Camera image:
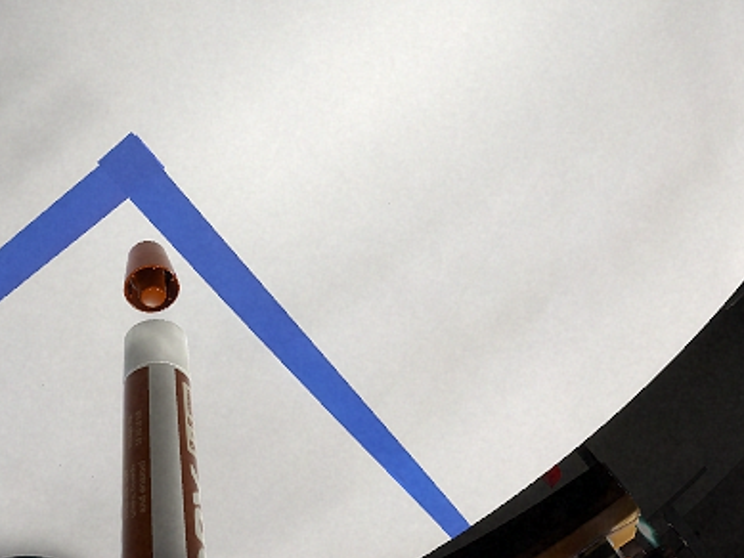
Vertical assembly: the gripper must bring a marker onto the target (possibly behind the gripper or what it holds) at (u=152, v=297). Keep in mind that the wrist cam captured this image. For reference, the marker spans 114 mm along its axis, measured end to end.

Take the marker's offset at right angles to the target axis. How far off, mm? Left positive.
1 mm
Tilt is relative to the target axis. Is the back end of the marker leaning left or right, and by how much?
Left, 4.1°
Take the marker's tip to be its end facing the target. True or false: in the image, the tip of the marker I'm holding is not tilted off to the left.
True
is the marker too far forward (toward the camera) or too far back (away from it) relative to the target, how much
too far forward, 5 mm
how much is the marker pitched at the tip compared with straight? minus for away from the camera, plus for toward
+7.9°
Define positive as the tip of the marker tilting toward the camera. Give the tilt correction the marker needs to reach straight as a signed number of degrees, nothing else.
-7.9
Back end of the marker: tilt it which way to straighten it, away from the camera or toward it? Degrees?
Toward the camera, 7.9°
